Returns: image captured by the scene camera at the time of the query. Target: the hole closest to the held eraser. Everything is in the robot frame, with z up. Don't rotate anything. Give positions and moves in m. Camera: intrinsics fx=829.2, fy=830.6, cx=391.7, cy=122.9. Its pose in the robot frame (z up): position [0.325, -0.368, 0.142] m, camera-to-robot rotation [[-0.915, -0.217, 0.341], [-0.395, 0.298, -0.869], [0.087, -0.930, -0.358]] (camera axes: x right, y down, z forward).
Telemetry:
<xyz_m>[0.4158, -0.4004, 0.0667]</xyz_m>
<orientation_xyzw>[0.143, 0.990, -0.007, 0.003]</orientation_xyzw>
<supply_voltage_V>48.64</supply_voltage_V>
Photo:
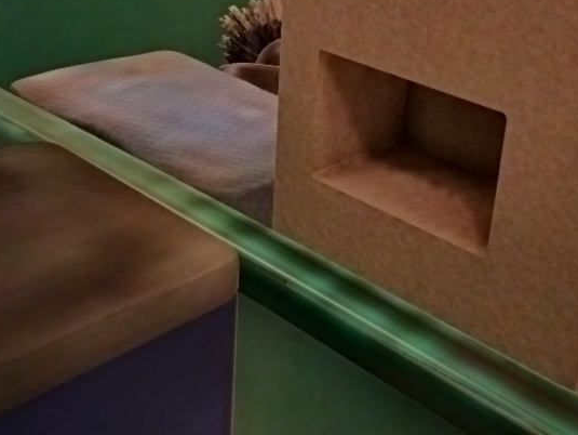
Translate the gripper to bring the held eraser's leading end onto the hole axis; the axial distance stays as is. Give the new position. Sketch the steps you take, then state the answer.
Now at [0.4158, -0.4004, 0.0667]
Move by [0.0040, -0.0012, 0.0020]
x: 0.4158 + 0.0040 = 0.4198
y: -0.4004 - 0.0012 = -0.4016
z: 0.0667 + 0.0020 = 0.0687
So: [0.4198, -0.4016, 0.0687]
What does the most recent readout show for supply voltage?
48.64 V
